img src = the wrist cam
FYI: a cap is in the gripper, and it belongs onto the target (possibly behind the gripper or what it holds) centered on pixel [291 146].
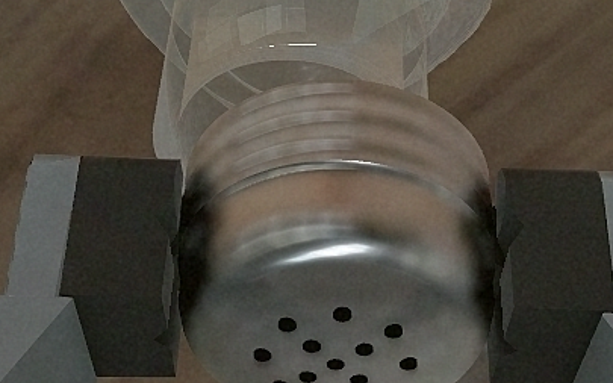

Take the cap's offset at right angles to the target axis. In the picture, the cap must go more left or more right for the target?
More left

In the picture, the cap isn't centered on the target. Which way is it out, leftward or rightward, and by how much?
Rightward, 5 mm

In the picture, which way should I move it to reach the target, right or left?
left

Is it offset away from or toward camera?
Away

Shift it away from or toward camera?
Toward

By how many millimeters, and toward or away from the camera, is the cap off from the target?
2 mm away from the camera.
